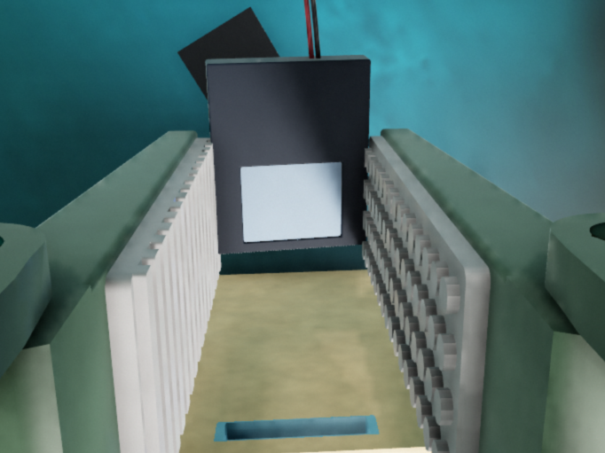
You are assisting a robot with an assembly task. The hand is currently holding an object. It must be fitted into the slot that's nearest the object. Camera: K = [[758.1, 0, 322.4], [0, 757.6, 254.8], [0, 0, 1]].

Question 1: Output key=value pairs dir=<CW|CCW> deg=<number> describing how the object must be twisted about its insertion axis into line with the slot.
dir=CW deg=6
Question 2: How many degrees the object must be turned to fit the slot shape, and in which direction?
6° clockwise
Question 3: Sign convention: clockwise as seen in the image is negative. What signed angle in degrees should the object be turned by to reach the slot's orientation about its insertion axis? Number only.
-6
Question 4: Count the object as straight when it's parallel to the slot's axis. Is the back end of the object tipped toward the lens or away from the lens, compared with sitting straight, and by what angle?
Toward the lens, 7°
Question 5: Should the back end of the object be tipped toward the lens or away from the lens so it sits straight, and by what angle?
Away from the lens, 7°
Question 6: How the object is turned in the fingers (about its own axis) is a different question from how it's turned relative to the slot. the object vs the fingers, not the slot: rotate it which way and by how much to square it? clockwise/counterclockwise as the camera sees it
clockwise, 6°
